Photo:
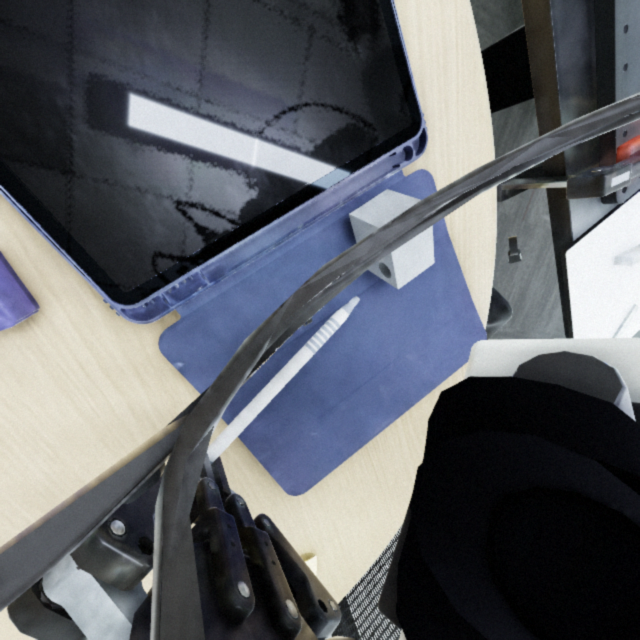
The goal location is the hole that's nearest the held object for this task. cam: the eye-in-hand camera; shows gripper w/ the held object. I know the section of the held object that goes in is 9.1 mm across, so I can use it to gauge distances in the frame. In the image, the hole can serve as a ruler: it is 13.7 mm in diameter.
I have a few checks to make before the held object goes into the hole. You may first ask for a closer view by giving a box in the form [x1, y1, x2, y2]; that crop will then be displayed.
[320, 260, 420, 360]
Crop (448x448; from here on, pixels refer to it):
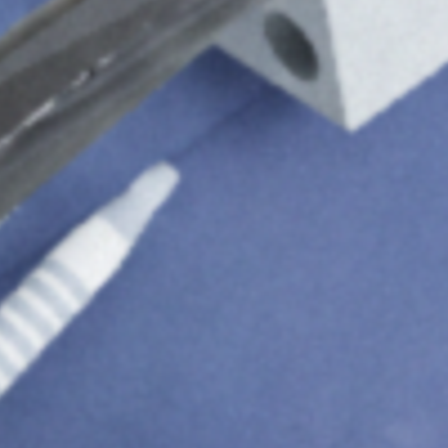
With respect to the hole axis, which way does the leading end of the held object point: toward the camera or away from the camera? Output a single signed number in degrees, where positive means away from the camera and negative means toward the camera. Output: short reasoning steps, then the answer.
If it were straight, the held object would be seen about 73° from end-on
It's seen about 71° from end-on
Its tail end leans 73 - 71 = 2° toward the camera, so its leading end points away from the camera
So: 2
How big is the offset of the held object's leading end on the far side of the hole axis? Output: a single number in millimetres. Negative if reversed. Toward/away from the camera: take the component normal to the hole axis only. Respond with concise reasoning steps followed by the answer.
Leading end at (171, 167), hole at (291, 47)
Gap along the axis ≈ 29.3 mm
Pushed straight in, it lands at (315, 65)
Its miss has a component of 9.1 px toward the camera
Scale that way ≈ 2.68 px/mm
Offset = 9.1 / 2.68 = 3.4 mm
So: -3.4
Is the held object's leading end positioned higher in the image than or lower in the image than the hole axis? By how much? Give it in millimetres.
4.6 mm lower
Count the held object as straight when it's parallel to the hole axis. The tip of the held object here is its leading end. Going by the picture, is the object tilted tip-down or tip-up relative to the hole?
tip-up
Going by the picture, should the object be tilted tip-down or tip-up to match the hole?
tip-down
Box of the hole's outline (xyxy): [263, 10, 320, 82]
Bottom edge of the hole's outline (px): (315, 81)
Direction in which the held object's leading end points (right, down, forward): [0.68, -0.71, 0.18]
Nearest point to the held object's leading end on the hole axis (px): (149, 147)
